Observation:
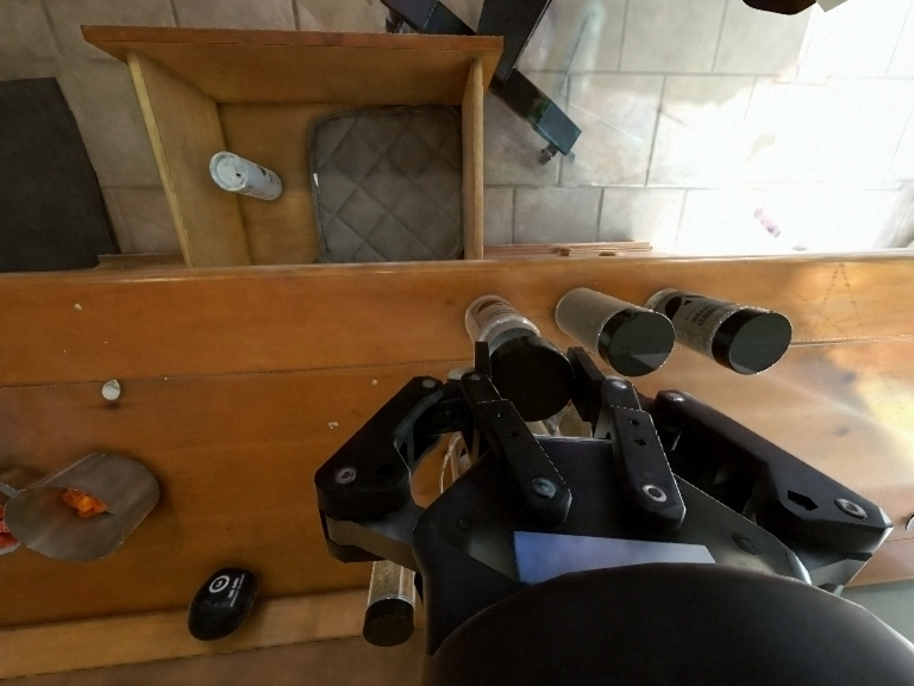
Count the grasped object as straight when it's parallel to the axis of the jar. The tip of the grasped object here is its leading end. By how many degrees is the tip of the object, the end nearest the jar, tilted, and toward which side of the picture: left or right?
8° to the right
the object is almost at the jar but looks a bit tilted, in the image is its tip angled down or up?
its tip is angled up.
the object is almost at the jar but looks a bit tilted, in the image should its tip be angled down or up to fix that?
its tip should be angled down.
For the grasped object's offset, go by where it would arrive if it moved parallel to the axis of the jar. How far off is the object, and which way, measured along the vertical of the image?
1.6 mm toward the top
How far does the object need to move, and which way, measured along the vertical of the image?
1.6 mm toward the bottom
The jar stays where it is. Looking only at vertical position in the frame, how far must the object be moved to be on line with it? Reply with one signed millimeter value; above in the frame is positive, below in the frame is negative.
-1.6 mm
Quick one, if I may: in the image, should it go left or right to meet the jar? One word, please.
right
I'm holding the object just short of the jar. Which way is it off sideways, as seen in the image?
Left.
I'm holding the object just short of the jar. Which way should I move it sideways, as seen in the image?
Right.
